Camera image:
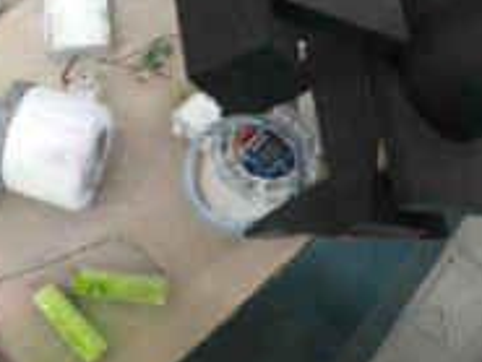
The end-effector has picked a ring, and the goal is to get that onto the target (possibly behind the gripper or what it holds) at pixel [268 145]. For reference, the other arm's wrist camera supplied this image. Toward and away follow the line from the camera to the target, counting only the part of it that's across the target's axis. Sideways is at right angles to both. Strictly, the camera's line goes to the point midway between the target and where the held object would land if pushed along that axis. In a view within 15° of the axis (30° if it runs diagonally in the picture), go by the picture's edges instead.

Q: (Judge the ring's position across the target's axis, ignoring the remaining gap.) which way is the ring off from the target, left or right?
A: left

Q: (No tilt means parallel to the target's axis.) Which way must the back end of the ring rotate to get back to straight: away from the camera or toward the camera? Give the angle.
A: Away from the camera, 7°

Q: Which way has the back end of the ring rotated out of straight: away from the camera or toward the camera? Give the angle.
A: Toward the camera, 7°

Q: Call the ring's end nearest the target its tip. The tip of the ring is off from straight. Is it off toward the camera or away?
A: away

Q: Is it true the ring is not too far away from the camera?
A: Yes
